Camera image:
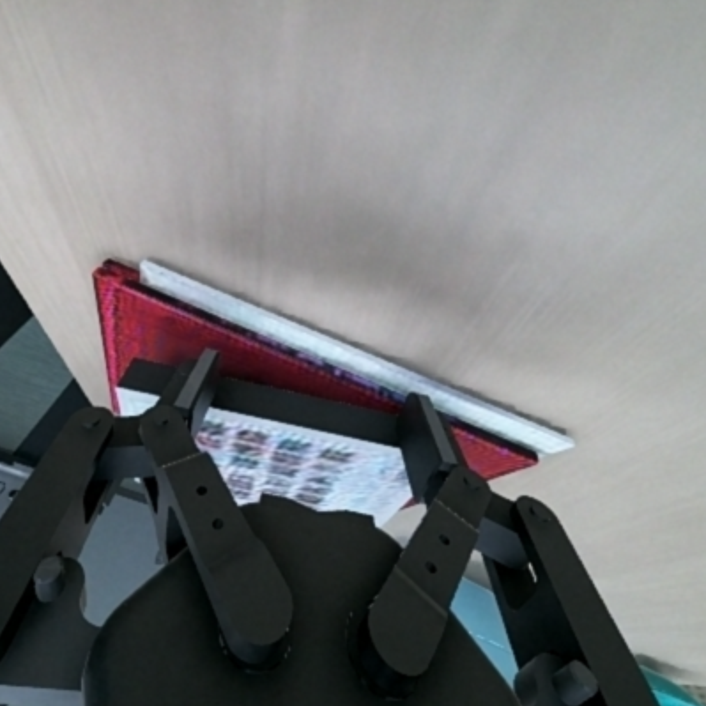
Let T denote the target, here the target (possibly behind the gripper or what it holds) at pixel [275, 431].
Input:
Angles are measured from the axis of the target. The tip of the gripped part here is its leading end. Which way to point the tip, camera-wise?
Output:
Toward the camera.
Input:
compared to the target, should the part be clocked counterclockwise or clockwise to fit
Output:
clockwise
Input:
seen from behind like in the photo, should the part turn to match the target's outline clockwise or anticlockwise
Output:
clockwise
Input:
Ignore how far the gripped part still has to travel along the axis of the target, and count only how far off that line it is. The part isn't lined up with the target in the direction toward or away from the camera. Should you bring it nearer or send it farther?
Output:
Farther
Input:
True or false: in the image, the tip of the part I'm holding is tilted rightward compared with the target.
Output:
False
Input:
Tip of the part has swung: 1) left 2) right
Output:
1
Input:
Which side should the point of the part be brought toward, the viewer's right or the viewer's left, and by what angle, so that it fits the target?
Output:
The viewer's right, 7°
